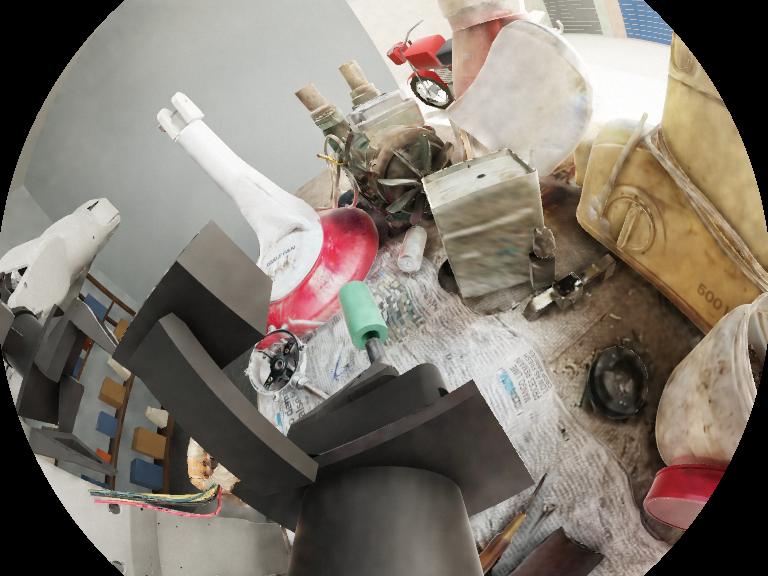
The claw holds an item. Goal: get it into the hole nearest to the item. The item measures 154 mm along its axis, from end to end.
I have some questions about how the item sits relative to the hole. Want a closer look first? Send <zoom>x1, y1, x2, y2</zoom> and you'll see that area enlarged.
<zoom>320, 300, 420, 400</zoom>
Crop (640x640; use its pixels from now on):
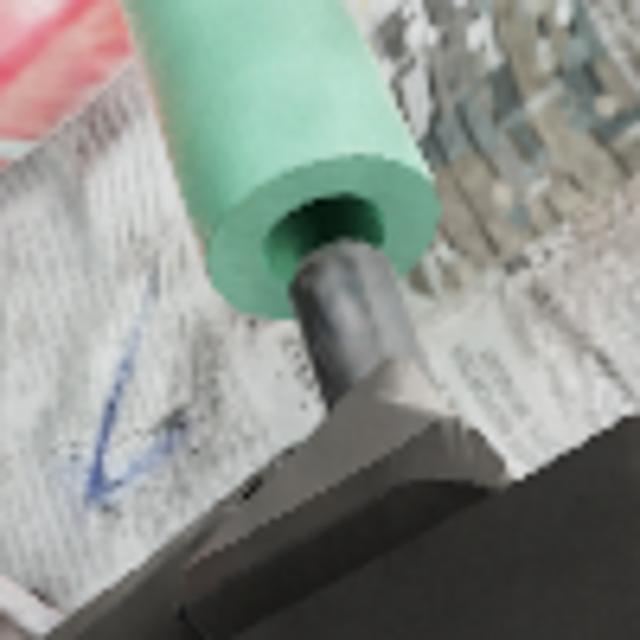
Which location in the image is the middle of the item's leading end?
(335, 267)
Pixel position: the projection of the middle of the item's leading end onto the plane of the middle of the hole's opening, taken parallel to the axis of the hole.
(329, 252)
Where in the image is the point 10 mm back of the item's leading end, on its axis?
(360, 336)
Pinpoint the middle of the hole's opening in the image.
(324, 241)
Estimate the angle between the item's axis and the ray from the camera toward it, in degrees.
55.6°
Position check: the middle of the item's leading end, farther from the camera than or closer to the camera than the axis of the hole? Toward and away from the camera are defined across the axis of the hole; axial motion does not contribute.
Farther
